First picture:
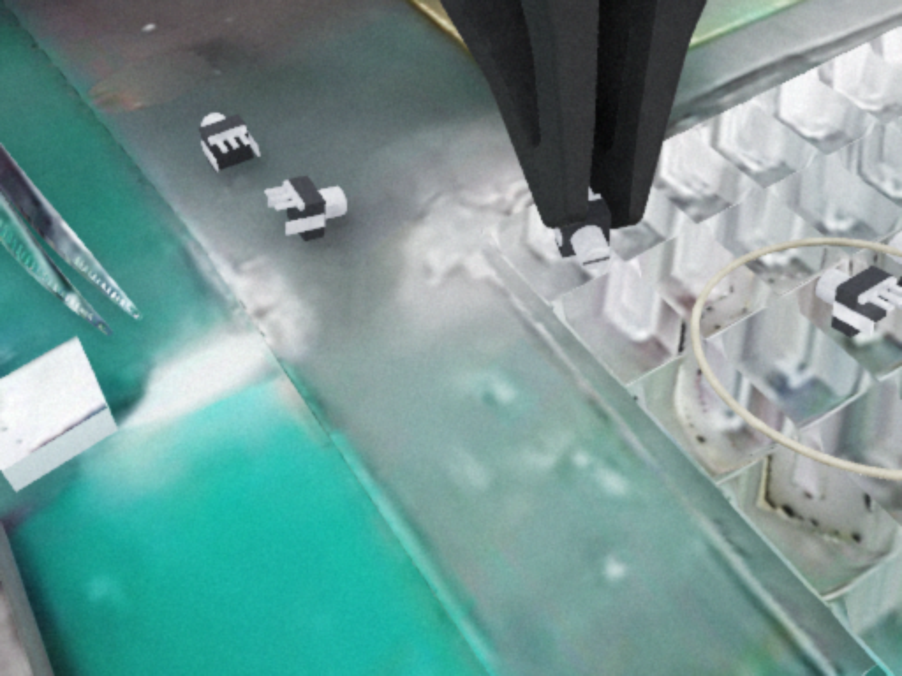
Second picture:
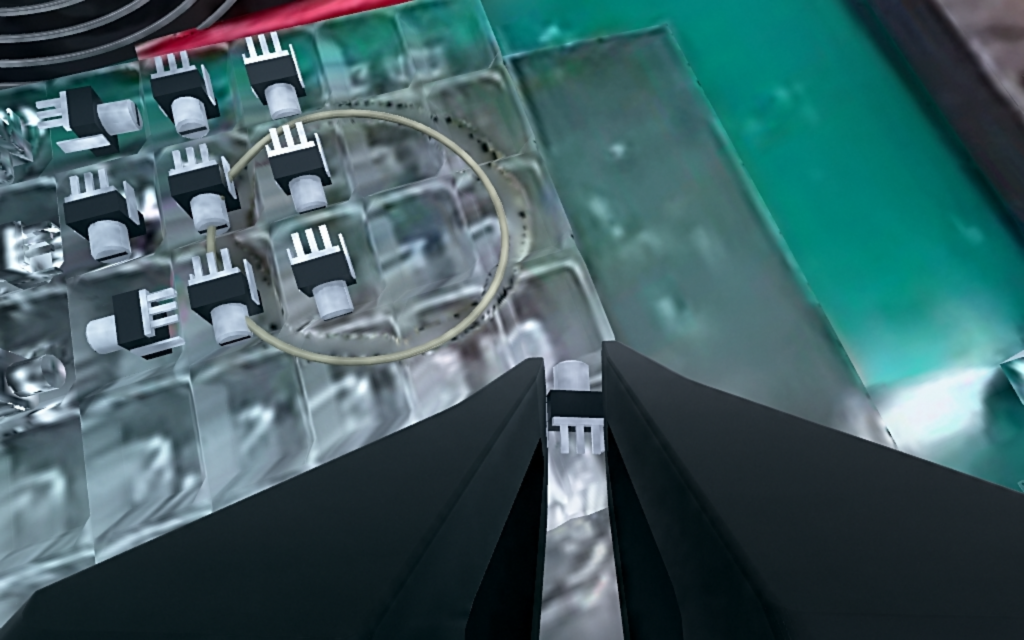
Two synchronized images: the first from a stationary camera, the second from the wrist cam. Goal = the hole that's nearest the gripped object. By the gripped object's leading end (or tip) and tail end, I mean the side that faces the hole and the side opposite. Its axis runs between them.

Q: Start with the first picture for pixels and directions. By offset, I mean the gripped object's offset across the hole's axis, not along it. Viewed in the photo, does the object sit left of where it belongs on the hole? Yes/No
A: No
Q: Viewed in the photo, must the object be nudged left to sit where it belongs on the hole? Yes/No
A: Yes
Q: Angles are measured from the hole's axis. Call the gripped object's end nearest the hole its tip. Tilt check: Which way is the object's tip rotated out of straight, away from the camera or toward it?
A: The tip is rotated 6° away from the camera.
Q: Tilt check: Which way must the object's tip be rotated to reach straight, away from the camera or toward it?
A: The tip must be rotated 6° toward the camera.
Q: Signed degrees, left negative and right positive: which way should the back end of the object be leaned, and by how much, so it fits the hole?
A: +3°
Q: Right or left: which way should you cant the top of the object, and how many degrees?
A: Right, 3 degrees
